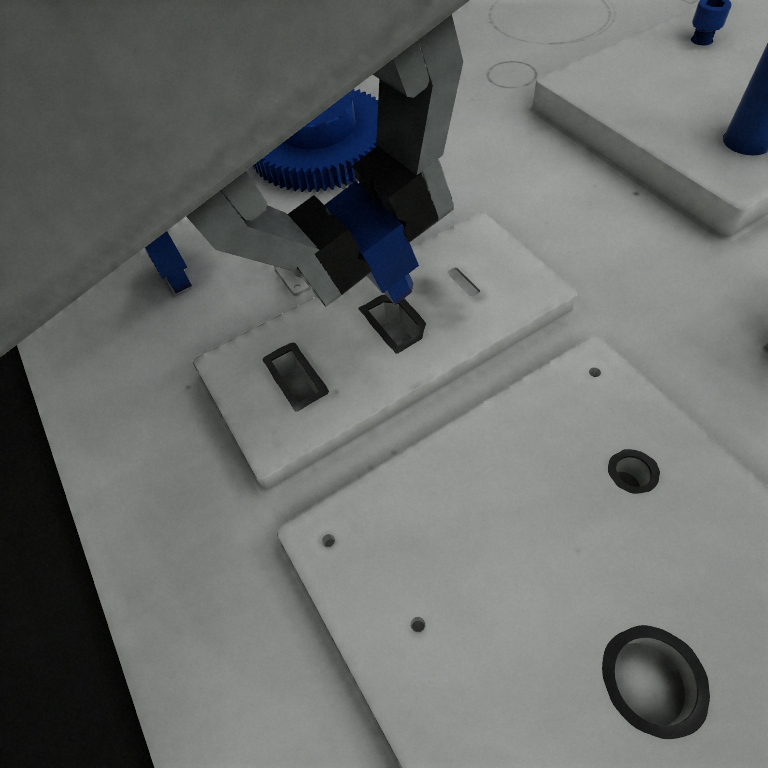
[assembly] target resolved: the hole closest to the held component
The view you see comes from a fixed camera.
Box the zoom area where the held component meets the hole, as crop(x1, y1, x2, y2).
crop(280, 150, 570, 440)
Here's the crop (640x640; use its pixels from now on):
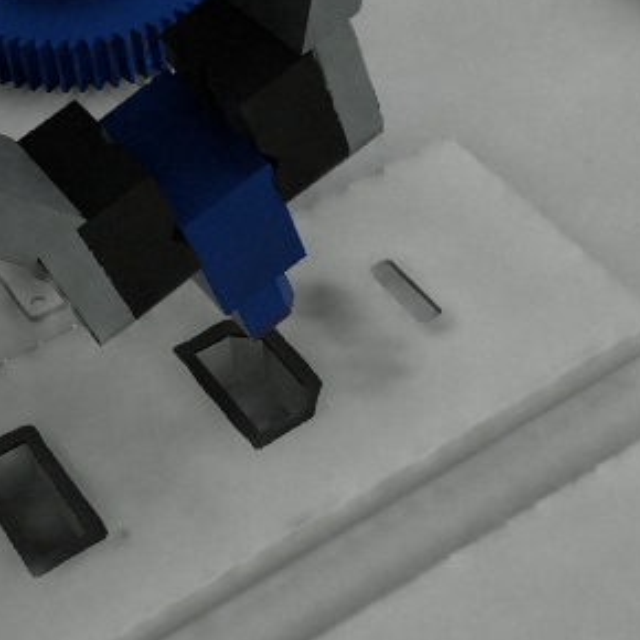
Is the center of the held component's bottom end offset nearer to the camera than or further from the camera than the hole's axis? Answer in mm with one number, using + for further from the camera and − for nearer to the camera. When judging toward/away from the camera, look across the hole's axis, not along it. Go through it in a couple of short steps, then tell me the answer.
Lower end at [242, 285], hole at [254, 375]
Gap along the axis ≈ 23.1 mm
Pushed straight in, it lands at [254, 396]
Its miss has a component of 21.1 px nearer to the camera
Scale that way ≈ 5.35 px/mm
Offset = 21.1 / 5.35 = 3.9 mm
=> -3.9
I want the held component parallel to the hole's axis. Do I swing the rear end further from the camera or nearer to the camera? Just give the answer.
further
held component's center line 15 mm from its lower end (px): [207, 212]
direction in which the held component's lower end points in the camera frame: [0.29, 0.42, 0.86]
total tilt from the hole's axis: 14 degrees
